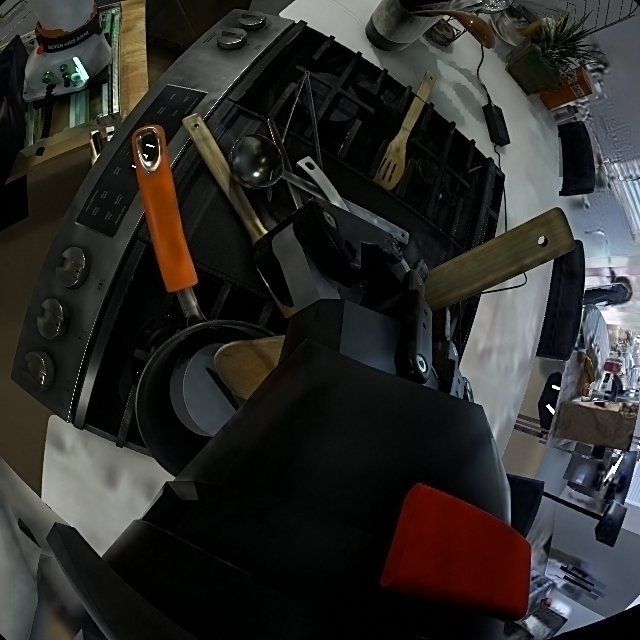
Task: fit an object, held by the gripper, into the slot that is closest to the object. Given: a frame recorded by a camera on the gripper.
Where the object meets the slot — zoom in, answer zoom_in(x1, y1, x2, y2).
zoom_in(180, 320, 320, 460)
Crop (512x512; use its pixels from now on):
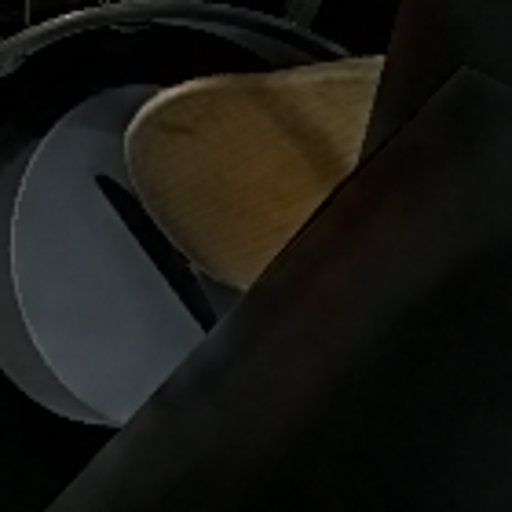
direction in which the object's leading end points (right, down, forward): [-0.75, 0.36, 0.55]
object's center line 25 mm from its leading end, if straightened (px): (223, 218)
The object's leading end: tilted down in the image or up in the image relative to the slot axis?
down
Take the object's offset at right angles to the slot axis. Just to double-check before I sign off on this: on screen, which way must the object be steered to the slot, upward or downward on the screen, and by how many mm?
Downward, 7.8 mm
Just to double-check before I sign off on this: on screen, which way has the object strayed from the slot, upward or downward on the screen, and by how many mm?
Upward, 7.8 mm
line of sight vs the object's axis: 36°
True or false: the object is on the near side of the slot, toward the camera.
True
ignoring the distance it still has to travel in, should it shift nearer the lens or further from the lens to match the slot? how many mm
further from the lens, 2.1 mm
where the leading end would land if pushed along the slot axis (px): (155, 228)
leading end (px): (166, 226)
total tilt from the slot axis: 8°
